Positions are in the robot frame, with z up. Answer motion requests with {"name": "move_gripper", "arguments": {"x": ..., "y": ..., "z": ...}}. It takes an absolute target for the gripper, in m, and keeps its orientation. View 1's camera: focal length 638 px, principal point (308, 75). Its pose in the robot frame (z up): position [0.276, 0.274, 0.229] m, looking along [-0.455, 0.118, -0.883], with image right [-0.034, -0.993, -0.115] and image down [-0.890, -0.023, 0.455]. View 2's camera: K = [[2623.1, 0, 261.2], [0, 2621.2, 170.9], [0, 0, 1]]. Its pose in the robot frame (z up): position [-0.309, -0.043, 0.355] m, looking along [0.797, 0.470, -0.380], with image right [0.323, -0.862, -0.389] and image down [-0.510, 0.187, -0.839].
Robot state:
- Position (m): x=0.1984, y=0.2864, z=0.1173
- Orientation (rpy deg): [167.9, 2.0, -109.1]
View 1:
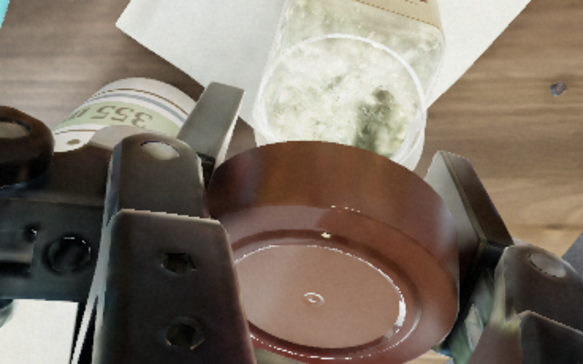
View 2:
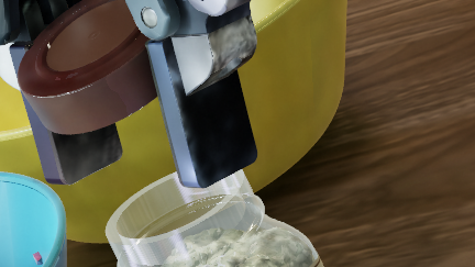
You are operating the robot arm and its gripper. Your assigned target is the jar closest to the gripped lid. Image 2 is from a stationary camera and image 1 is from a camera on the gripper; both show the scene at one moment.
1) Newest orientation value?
[167.9, 2.0, -109.1]

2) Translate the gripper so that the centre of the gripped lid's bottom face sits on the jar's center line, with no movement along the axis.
{"name": "move_gripper", "arguments": {"x": 0.1958, "y": 0.2866, "z": 0.1173}}

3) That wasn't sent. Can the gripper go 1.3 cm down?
{"name": "move_gripper", "arguments": {"x": 0.1984, "y": 0.2864, "z": 0.1043}}
